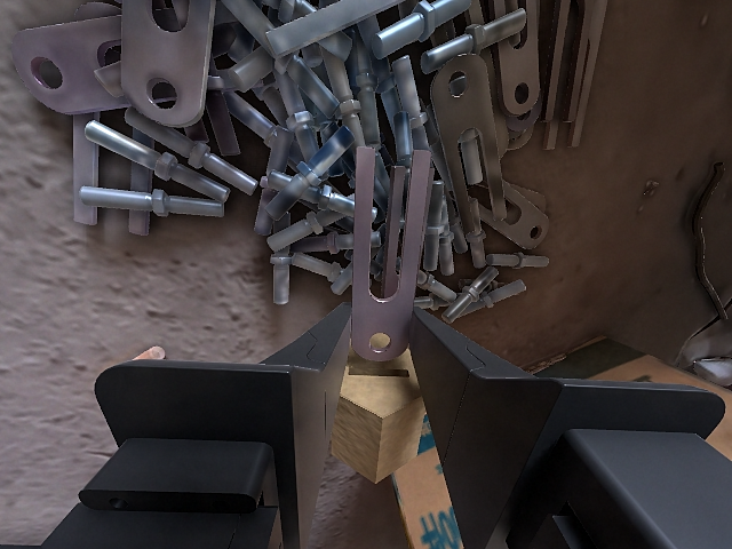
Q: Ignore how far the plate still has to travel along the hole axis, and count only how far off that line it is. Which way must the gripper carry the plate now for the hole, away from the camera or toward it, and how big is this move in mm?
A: Toward the camera, 1.9 mm.
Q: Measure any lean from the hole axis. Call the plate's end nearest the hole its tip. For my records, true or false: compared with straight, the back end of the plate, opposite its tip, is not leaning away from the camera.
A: False
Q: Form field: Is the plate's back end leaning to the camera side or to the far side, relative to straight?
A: The back end leans 2° to the far side.
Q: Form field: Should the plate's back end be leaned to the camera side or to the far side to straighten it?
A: The back end should be leaned 2° to the camera side.
